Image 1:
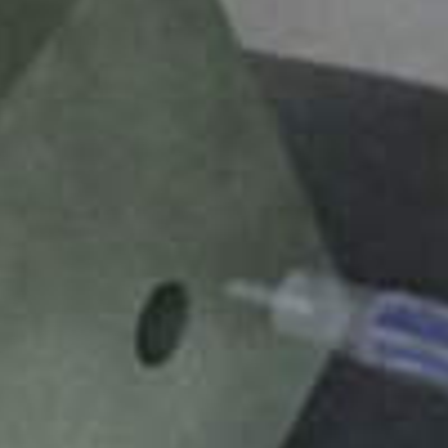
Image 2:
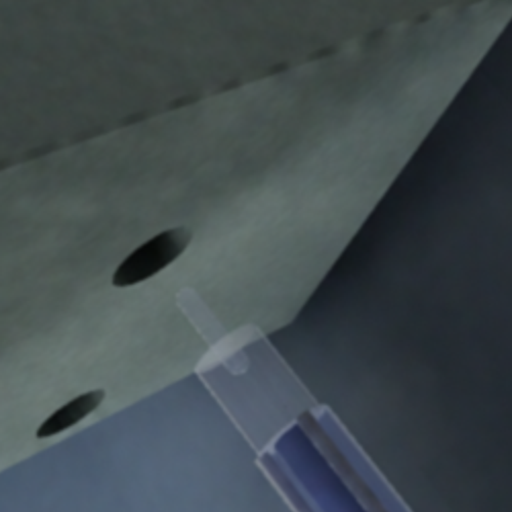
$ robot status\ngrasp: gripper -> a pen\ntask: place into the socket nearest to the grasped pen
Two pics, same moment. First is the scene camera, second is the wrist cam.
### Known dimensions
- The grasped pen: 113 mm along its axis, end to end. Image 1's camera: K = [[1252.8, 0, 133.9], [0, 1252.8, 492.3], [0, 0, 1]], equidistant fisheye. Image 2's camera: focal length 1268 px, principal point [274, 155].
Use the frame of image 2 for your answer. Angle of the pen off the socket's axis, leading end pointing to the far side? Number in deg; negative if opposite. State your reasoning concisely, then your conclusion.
Leading end at [181, 290]
20 mm back along its center line: [301, 445]
If it were straight, that would be at [293, 452]
The difference has a component of 0.8 px to the near side
At about 1.55 px/mm, that's 0.8 / 1.55 = 0.5 mm
Its rear end leans asin(0.5 / 20) = 1° that way, so its leading end points to the far side
Answer: 1

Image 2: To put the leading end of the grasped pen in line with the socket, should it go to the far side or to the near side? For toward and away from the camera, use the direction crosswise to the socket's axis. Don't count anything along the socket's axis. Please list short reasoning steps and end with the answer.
Image 2: leading end at [181, 290], socket at [153, 256]
Image 1: leading end at [227, 286], socket at [162, 324]
Let g be the gap along the axis, d the offset away from image 2's camera, and s the offset to the right in image 2
s ≈ 0.3 mm
In image 2 it looks 4.4 mm out along the axis: 0.95 g + 0.33 d = 4.4
In image 1 it looks -6.4 mm across the axis (down is positive): 0.99 d - 0.17 s = -6.4
Solving: g = 6.9 mm, d = -6.4 mm
Answer: far side

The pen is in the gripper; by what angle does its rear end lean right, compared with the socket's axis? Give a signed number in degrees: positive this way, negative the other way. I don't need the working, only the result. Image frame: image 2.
3
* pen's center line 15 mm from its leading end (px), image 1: [349, 320]
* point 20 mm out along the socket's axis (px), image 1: [313, 375]
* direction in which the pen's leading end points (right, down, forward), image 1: [-0.83, -0.31, 0.46]
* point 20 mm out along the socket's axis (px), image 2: [257, 407]
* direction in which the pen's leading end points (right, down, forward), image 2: [-0.61, -0.71, 0.35]
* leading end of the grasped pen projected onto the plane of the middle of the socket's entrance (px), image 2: [144, 238]
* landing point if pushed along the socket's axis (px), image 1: [177, 270]

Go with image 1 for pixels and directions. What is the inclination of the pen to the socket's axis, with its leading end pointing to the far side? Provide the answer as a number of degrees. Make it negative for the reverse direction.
-3

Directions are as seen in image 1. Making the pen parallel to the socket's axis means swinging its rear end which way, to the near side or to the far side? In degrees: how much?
near side, 3 degrees
